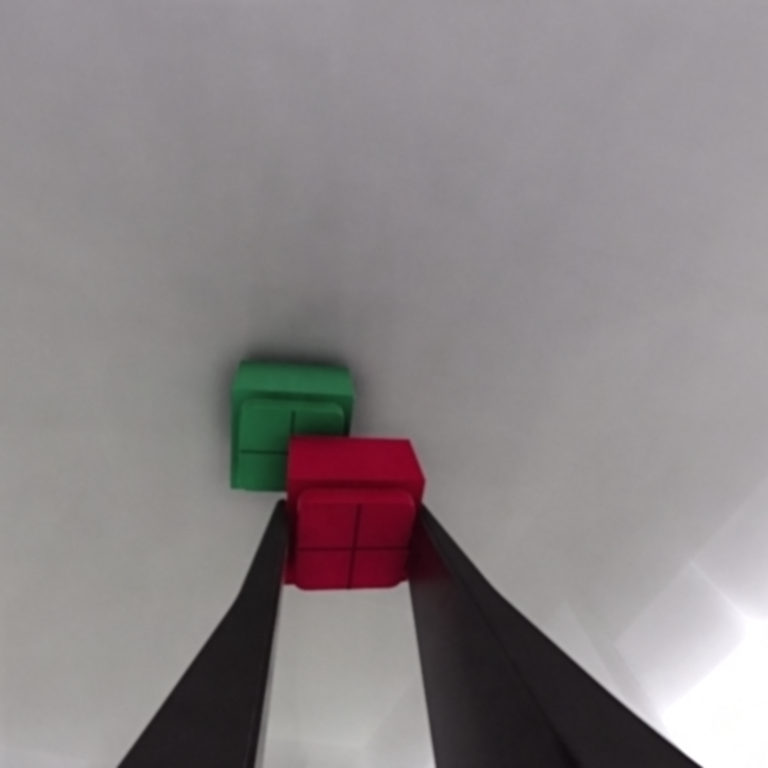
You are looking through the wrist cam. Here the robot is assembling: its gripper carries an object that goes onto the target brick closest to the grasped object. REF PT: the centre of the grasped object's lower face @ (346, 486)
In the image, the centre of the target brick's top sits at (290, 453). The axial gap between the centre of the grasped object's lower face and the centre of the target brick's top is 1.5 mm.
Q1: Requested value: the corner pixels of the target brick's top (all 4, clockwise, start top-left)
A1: (239, 405), (346, 411), (335, 494), (237, 493)
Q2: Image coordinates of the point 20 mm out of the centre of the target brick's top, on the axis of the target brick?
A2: (288, 501)
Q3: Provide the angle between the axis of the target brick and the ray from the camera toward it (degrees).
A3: 33°
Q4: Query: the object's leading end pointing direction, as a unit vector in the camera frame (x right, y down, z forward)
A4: [-0.15, -0.40, 0.90]
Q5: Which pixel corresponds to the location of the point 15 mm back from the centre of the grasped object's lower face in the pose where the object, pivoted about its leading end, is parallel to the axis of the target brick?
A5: (351, 523)
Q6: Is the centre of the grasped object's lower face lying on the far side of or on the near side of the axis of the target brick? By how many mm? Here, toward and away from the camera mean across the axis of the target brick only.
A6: Far side, 11.2 mm
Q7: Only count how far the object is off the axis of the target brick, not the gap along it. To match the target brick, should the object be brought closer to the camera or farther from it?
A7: Closer
